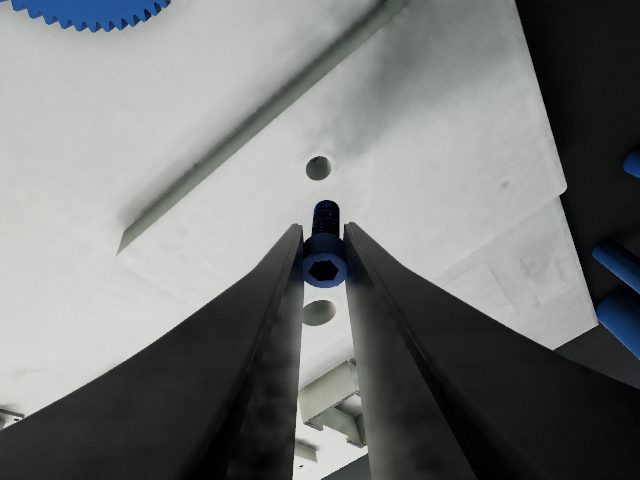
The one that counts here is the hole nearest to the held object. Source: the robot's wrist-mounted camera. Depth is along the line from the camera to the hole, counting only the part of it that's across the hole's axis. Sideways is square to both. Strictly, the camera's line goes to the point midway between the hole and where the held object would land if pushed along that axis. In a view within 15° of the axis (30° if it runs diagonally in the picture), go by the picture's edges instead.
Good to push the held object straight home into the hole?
No. Tilt the held object's rear end 14° right and 6° to the far side, pivoting on its leading end. Shift the held object 3.4 mm right and 5.1 mm to the near side. Then push it straight in.
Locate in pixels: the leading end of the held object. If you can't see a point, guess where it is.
(326, 210)
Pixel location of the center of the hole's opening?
(318, 168)
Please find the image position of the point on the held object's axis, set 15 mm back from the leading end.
(325, 239)
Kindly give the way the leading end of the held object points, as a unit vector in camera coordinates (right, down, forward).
[0.04, -0.61, 0.79]
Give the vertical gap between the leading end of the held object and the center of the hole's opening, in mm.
16.6
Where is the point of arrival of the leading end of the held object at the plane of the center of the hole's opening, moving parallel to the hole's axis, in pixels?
(315, 184)
